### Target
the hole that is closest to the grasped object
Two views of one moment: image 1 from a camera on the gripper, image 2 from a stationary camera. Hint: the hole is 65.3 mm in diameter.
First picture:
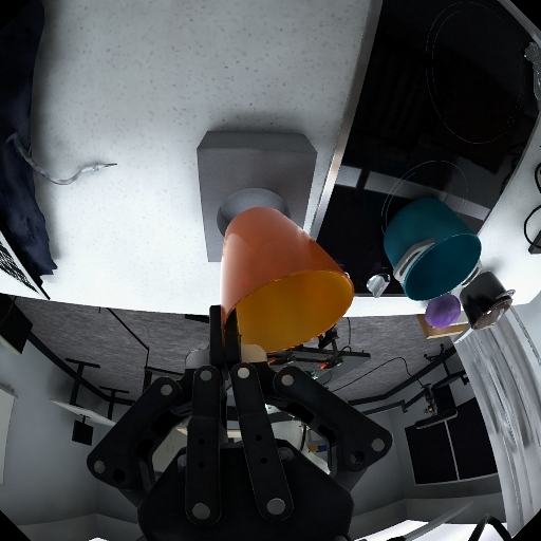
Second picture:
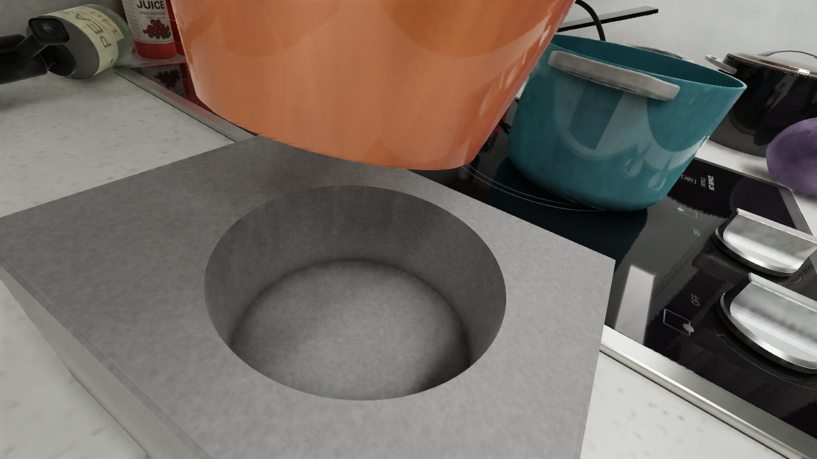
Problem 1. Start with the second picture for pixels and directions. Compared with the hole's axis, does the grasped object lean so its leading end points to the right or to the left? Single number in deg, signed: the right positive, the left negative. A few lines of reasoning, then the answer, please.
Leading end at (347, 122)
10 mm back along its center line: (357, 67)
If it were straight, that would be at (350, 67)
The difference has a component of 6.7 px to the right
At about 5.76 px/mm, that's 6.7 / 5.76 = 1.2 mm
Its tail end leans asin(1.2 / 10) = 7° that way, so its leading end points to the left
So: -7
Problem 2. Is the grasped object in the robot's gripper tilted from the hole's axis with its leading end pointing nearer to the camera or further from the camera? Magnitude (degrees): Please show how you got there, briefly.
If it were straight, the grasped object would be seen about 68° from end-on
It's seen about 79° from end-on
Its tail end leans 79 - 68 = 11° further from the camera, so its leading end points nearer to the camera
So: Nearer, 11 degrees
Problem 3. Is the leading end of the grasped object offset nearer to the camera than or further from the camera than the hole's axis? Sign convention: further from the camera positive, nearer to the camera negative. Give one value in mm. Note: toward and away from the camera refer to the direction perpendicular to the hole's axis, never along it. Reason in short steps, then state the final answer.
The second picture: leading end at (347, 122), hole at (365, 259)
The first picture: leading end at (256, 234), hole at (253, 221)
Let g be the gap along the axis, d the offset away from the second picture's camera, and s the offset to the right in the second picture
s ≈ -6.2 mm
In the second picture it looks 25.6 mm out along the axis: 0.74 g + 0.68 d + 0.03 s = 25.6
In the first picture it looks 10.1 mm out along the axis: 0.58 g - 0.43 d + 0.7 s = 10.1
Solving: g = 29.3 mm, d = 6.0 mm
So: 6.0
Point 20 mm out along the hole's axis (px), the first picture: (254, 235)
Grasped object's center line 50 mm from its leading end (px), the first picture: (276, 281)
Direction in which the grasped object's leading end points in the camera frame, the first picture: [-0.29, -0.70, 0.65]
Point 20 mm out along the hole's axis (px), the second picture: (374, 184)
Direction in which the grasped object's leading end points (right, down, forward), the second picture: [-0.26, 0.87, 0.42]
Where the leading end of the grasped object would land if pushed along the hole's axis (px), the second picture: (340, 240)
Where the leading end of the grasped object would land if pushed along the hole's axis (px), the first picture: (255, 212)
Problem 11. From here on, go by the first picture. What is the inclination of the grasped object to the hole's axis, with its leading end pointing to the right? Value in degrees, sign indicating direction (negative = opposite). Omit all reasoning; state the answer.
-13
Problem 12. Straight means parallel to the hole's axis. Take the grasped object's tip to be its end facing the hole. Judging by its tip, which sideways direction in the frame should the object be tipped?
Right
